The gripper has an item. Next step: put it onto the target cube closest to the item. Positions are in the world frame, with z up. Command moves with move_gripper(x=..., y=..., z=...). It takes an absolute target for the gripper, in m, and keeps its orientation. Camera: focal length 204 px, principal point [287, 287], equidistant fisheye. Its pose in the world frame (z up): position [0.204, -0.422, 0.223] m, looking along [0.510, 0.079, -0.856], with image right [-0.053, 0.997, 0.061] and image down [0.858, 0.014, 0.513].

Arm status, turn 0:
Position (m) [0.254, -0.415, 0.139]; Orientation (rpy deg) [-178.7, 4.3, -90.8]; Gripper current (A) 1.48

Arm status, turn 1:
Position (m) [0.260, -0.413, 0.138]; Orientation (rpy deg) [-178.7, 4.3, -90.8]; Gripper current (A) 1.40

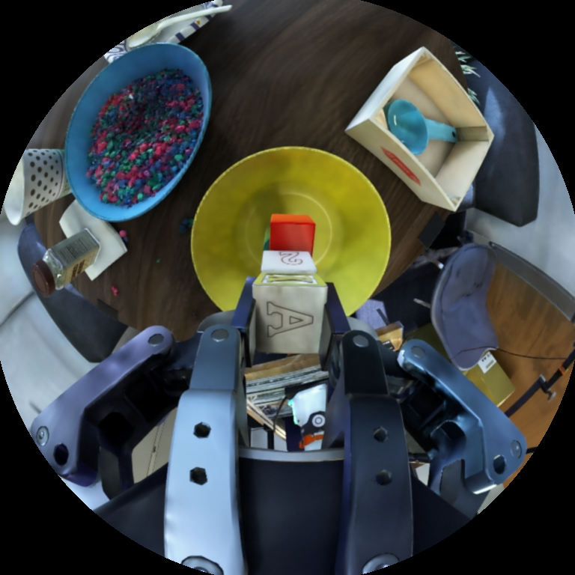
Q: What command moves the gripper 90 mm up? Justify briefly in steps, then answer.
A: Now at [0.260, -0.413, 0.138]
Move by [0.000, 0.000, 0.090]
x: 0.260 + 0.000 = 0.260
y: -0.413 + 0.000 = -0.413
z: 0.138 + 0.090 = 0.228
So: move_gripper(x=0.260, y=-0.413, z=0.228)
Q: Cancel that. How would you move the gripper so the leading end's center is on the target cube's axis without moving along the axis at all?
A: move_gripper(x=0.260, y=-0.413, z=0.138)
